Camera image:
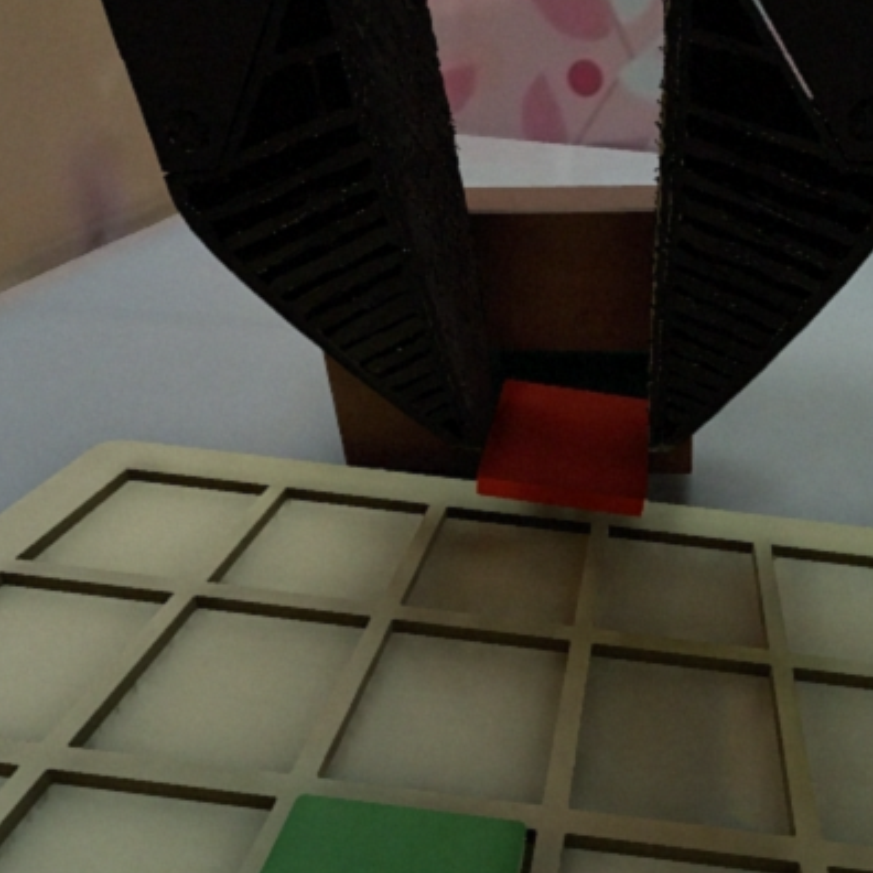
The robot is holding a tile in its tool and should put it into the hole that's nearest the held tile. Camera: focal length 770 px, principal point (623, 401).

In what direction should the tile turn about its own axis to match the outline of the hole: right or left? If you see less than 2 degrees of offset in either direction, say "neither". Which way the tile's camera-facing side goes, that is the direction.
Left
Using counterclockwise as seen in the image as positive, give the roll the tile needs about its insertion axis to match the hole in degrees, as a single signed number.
10
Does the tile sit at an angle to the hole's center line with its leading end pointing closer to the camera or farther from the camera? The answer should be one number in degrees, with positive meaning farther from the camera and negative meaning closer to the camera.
-9
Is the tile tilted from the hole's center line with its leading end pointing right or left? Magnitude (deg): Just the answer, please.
Left, 4 degrees
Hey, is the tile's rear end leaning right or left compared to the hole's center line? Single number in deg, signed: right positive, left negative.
+4
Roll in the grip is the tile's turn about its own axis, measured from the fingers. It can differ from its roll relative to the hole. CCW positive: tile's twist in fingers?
-10°
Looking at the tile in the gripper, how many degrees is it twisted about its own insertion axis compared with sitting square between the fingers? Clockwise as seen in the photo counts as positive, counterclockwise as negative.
10°
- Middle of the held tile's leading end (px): (576, 397)
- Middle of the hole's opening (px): (568, 376)
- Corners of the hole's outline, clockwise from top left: (483, 353), (651, 354), (652, 399), (488, 398)
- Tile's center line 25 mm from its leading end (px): (560, 495)
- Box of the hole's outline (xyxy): [483, 353, 652, 399]
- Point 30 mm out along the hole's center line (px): (540, 458)
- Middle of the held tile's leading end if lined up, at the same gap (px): (562, 394)
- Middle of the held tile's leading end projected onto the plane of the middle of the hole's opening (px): (582, 379)
